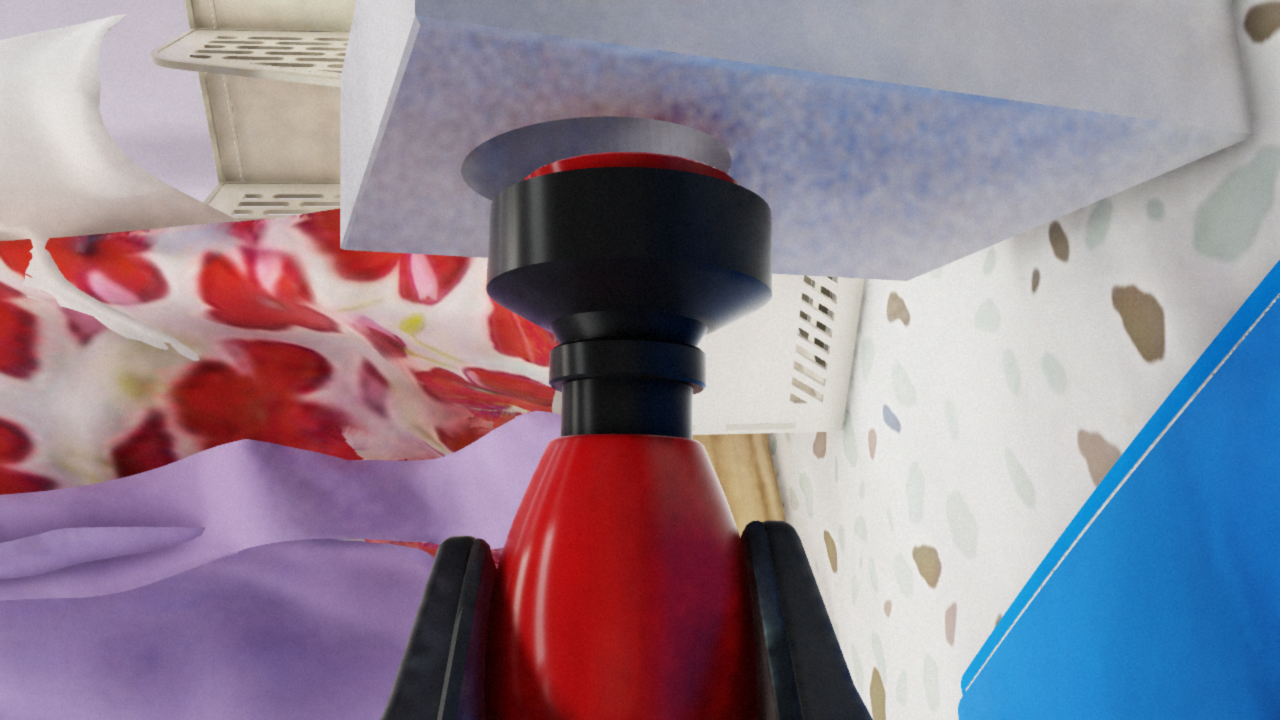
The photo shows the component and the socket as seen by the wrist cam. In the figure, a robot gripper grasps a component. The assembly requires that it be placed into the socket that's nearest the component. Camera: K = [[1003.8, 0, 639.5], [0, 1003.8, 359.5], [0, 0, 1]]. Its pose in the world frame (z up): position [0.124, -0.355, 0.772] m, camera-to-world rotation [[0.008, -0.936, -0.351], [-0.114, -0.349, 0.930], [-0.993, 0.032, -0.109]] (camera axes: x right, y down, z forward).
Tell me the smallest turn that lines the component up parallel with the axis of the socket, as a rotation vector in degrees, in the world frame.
[2, -3, 0]
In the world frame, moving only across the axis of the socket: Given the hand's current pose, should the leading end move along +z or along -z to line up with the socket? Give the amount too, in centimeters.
+z, 0.4 cm
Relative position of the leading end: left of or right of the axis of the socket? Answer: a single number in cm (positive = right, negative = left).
0.5
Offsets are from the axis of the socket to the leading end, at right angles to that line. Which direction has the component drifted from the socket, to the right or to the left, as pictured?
It has drifted to the right.
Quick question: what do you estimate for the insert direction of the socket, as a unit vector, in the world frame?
[0.86, 0.51, 0.00]
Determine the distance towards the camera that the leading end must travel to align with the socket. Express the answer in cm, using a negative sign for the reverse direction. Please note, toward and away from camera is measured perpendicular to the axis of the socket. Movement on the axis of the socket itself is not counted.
-0.8
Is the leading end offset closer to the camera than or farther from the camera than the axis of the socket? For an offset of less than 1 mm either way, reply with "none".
Closer
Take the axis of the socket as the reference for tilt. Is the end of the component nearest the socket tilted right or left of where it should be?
right
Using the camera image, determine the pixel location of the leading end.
[631, 192]
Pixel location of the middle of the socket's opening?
[597, 172]
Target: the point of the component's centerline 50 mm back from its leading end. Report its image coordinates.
[624, 555]
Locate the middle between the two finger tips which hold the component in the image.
[625, 580]
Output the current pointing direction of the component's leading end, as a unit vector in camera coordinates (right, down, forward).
[0.02, -0.98, 0.18]
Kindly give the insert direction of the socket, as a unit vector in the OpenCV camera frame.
[-0.05, -0.98, 0.18]
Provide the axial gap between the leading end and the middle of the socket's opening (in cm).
0.6 cm
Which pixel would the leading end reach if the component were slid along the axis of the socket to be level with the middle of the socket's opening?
[629, 149]
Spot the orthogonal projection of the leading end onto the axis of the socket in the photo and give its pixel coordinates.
[599, 213]
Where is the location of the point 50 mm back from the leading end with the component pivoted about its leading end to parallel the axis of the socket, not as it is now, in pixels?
[650, 555]
